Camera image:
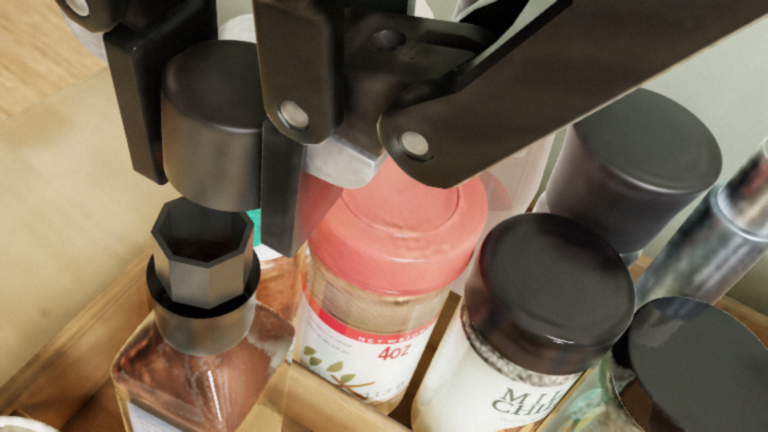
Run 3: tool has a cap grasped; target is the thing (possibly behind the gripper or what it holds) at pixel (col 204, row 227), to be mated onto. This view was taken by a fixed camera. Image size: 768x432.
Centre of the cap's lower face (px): (232, 164)
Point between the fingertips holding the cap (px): (241, 184)
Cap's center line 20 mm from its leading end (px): (240, 80)
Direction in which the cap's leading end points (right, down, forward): [-0.23, 0.68, 0.70]
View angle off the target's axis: 38 degrees
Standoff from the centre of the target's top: 18.9 mm
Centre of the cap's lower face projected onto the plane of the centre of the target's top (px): (231, 223)
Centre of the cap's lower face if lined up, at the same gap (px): (201, 167)

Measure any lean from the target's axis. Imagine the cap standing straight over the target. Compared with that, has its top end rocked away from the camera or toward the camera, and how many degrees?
Away from the camera, 4 degrees.

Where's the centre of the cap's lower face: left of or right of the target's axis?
Right

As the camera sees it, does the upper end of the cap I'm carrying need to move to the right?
No
